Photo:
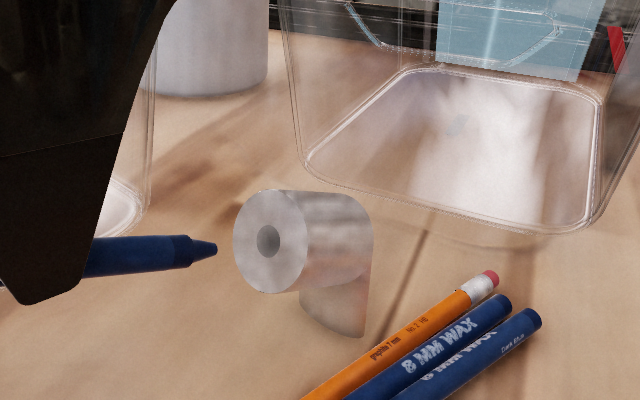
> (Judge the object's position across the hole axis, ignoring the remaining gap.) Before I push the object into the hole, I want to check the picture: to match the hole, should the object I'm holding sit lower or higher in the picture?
higher
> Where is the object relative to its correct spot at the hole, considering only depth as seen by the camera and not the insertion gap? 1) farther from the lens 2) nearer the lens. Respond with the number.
1
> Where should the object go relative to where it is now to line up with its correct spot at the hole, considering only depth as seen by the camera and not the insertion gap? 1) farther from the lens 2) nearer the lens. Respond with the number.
2
